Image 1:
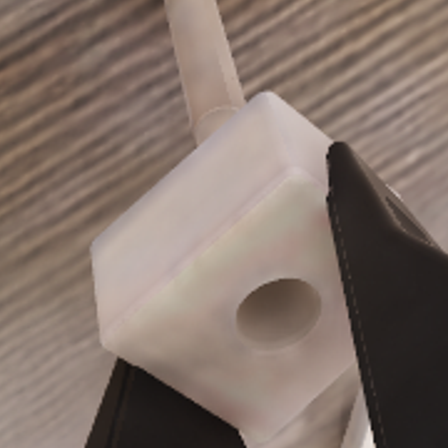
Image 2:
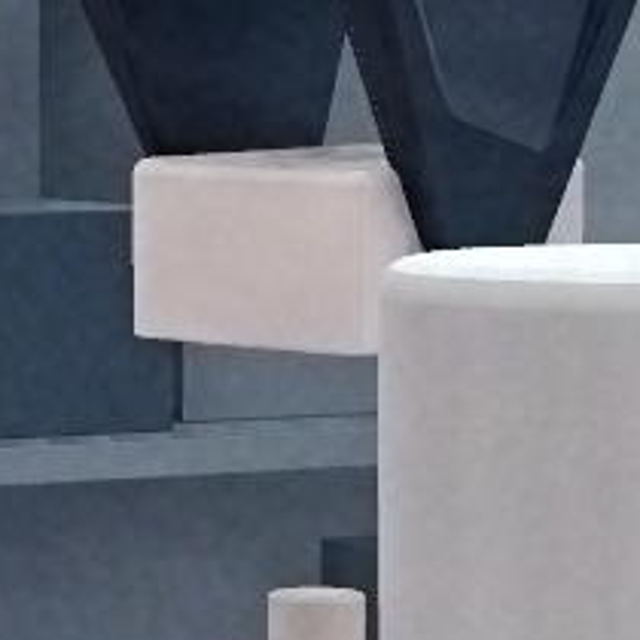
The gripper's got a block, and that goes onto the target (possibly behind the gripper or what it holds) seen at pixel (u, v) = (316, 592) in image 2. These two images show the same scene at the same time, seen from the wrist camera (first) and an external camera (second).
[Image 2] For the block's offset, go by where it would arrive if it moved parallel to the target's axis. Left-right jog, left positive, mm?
3.4 mm
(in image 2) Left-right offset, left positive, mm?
-3.4 mm
